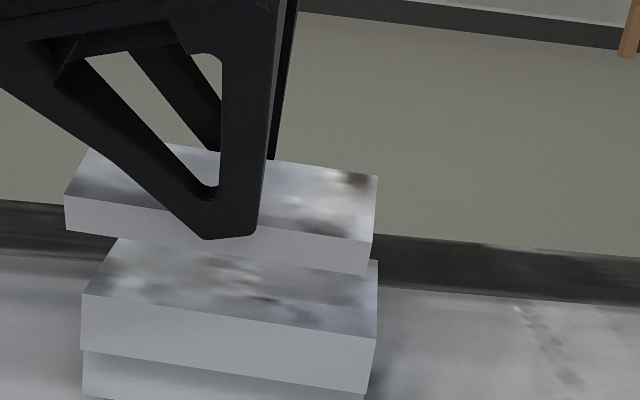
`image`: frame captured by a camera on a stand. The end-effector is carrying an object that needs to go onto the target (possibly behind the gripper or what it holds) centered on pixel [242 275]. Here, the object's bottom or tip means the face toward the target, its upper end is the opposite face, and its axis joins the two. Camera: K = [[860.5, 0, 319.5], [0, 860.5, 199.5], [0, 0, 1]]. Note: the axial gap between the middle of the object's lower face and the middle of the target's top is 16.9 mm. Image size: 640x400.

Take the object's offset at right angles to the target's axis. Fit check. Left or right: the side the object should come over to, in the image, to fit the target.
Right
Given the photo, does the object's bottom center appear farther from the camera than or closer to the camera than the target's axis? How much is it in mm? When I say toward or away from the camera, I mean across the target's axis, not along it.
0.5 mm farther
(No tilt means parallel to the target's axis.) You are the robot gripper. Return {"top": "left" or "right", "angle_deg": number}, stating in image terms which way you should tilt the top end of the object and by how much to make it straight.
{"top": "right", "angle_deg": 2}
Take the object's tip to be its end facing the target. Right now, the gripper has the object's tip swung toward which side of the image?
Right
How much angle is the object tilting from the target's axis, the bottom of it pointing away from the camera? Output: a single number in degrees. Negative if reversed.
15
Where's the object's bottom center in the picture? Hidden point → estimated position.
(225, 218)
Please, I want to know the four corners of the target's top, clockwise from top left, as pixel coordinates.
(128, 220), (379, 259), (377, 340), (79, 293)
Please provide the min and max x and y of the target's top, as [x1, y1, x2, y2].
[79, 220, 379, 340]
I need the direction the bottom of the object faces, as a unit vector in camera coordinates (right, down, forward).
[-0.11, 0.78, 0.61]
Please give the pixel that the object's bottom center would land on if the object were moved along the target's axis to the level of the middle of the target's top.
(220, 272)
